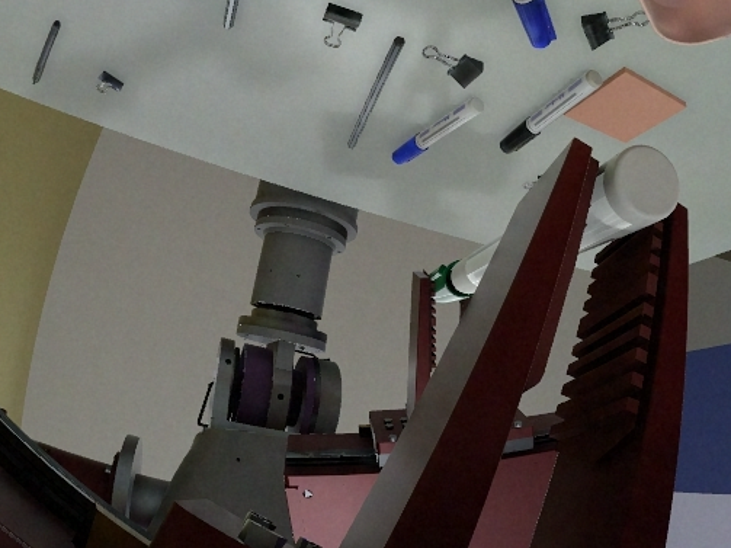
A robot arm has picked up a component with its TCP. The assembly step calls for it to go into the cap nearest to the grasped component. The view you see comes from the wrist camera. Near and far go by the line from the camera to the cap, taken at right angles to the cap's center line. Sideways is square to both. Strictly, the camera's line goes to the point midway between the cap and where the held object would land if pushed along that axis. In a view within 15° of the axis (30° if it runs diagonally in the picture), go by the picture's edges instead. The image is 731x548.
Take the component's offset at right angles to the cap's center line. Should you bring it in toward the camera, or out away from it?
Out away from it
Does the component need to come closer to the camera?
No.
